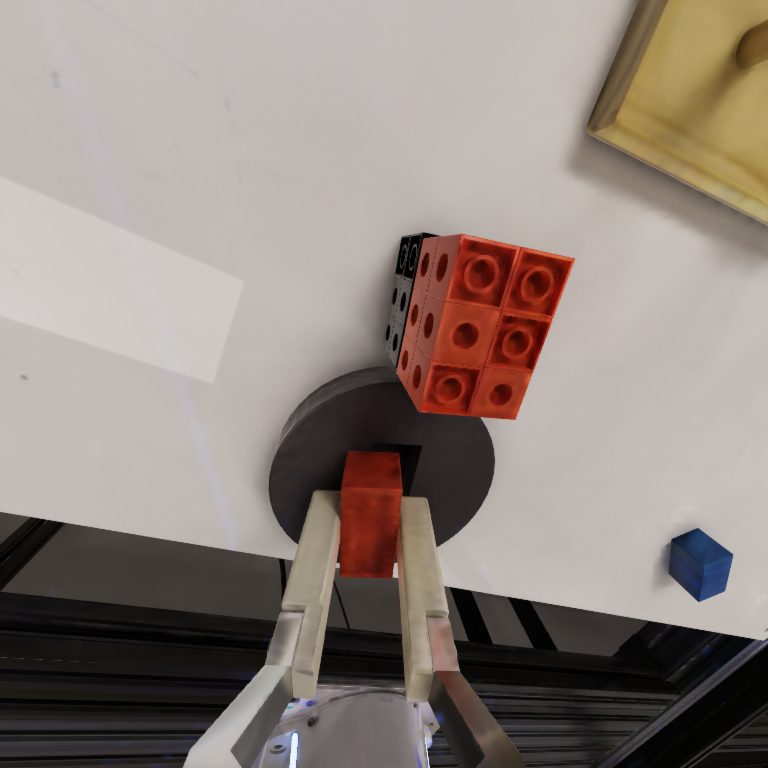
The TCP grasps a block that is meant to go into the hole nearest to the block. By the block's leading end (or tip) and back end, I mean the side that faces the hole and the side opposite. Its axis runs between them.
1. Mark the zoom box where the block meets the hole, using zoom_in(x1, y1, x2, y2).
zoom_in(270, 410, 430, 570)
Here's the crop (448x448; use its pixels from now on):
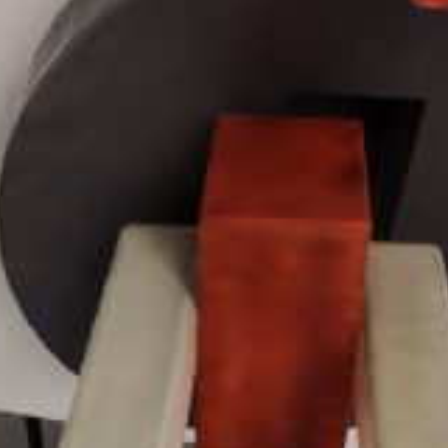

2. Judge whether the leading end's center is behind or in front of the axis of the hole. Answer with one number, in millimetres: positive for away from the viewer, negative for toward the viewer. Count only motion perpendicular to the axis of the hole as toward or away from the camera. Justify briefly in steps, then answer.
Leading end at (281, 237), hole at (330, 215)
Gap along the axis ≈ 5.6 mm
Pushed straight in, it lands at (278, 218)
Its miss has a component of 10.2 px toward the viewer
Scale that way ≈ 3.64 px/mm
Offset = 10.2 / 3.64 = 2.8 mm
Answer: -2.8

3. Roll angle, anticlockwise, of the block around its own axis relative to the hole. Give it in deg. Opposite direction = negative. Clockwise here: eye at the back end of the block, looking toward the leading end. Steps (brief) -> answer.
Across its leading end, its midline runs from (212, 233) to (349, 240)
Matched to the hole, that would run from (213, 227) to (348, 246)
So it's rolled about 6° anticlockwise
Answer: 6

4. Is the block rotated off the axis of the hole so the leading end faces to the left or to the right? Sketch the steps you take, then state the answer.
Leading end at (281, 237)
20 mm back along its center line: (278, 314)
If it were straight, that would be at (294, 313)
The difference has a component of 16.3 px to the left
At about 5.44 px/mm, that's 16.3 / 5.44 = 3.0 mm
Its back end leans asin(3.0 / 20) = 9° that way, so its leading end points to the right
Answer: Right

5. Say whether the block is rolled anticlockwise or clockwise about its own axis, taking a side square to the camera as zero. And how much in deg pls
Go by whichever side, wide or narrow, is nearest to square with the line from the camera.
1° clockwise

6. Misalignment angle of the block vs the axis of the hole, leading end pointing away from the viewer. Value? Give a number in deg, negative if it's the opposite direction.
2
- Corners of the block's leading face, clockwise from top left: (216, 111), (362, 118), (338, 347), (209, 341)
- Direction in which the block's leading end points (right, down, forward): [-0.01, -0.38, 0.92]
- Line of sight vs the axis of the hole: 43°
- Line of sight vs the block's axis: 42°
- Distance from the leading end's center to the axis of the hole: 11.4 mm
